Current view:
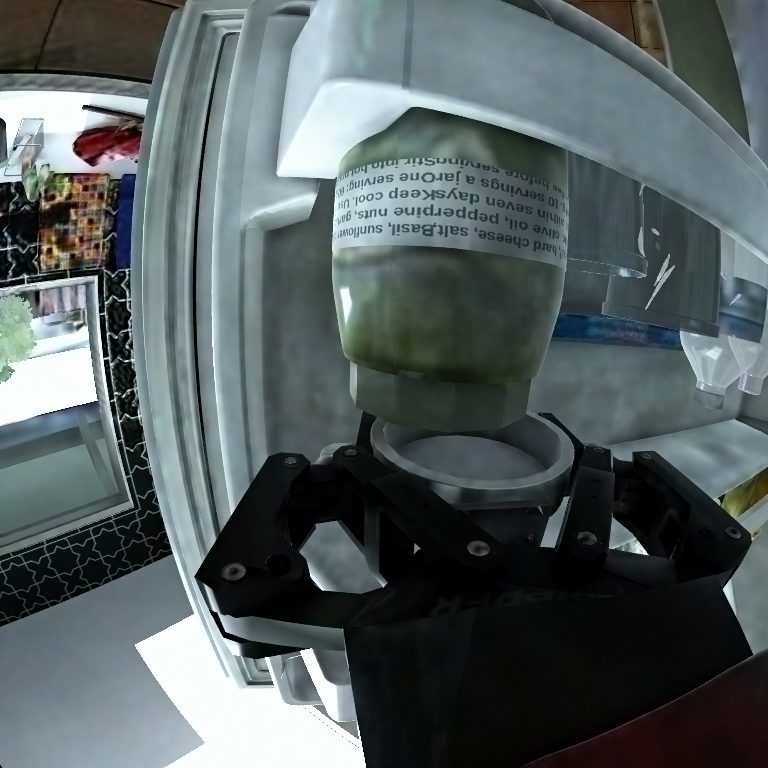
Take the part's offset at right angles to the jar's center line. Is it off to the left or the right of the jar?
right
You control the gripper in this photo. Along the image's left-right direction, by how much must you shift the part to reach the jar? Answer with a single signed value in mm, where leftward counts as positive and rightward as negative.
+15 mm
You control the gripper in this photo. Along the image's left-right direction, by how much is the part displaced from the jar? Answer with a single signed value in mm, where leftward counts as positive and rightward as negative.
-15 mm
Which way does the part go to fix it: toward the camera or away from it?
Away from the camera, 11 mm.
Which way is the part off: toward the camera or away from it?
Toward the camera, 11 mm.
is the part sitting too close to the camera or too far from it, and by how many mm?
too close to the camera, 11 mm
